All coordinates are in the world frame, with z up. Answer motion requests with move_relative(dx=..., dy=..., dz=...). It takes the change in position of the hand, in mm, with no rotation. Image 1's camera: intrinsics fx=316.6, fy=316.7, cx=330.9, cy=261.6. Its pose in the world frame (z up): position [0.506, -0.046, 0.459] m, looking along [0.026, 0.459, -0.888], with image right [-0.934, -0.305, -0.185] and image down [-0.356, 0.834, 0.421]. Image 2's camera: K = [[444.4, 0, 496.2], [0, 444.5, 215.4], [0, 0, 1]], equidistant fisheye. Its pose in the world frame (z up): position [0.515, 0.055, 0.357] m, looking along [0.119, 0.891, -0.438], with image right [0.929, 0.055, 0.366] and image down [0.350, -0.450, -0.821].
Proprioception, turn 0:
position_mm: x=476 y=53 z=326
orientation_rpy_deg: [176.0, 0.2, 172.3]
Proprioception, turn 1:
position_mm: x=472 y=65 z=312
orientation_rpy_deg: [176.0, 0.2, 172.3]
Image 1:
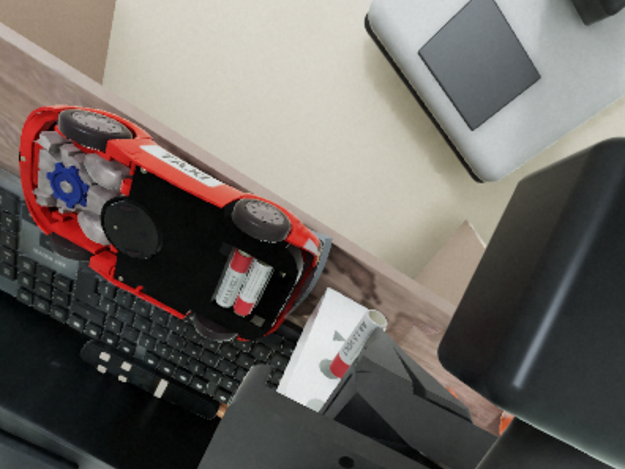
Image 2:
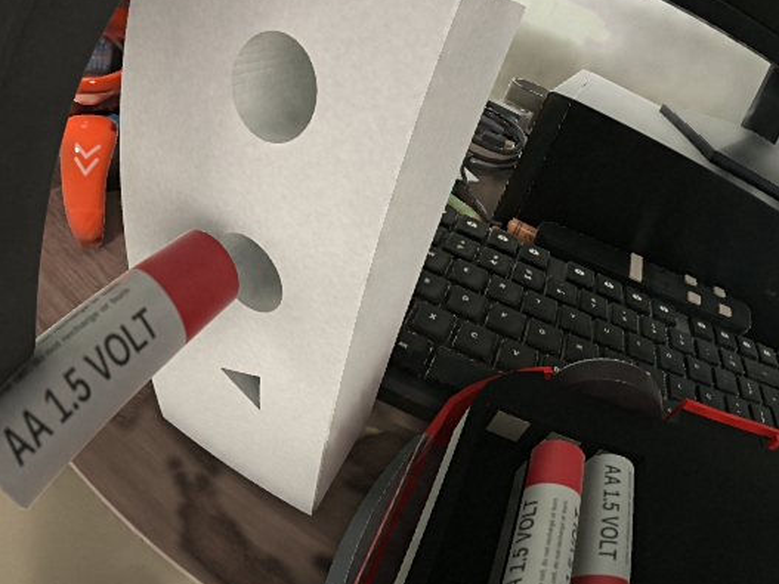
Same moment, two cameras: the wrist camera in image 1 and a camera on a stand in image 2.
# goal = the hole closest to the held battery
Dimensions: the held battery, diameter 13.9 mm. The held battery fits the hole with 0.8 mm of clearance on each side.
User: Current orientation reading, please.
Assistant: [176.0, 0.2, 172.3]

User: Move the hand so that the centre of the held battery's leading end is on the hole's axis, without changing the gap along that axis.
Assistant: move_relative(dx=5, dy=-1, dz=-2)

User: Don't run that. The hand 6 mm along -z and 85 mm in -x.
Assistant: move_relative(dx=-85, dy=0, dz=-6)
